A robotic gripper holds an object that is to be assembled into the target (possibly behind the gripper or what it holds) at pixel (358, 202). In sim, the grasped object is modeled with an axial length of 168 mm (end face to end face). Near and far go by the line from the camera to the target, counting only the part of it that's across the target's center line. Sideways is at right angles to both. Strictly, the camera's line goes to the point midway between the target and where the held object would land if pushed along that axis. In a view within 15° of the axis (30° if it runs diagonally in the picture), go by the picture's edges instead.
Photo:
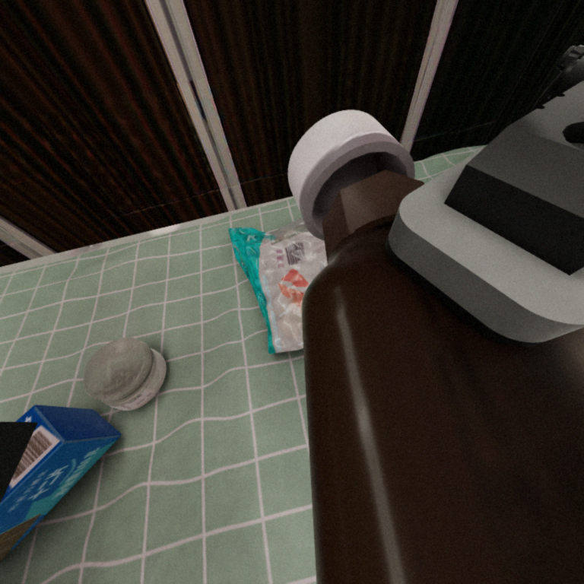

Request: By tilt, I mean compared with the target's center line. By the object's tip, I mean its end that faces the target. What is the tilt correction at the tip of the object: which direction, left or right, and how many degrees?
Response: Left, 11.1°
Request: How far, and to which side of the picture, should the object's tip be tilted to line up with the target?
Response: 11.1° to the left
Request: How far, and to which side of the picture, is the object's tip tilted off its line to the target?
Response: 11.1° to the right
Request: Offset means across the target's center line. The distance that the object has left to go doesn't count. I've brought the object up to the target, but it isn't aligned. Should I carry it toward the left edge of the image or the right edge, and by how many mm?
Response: The left edge, 0.9 mm
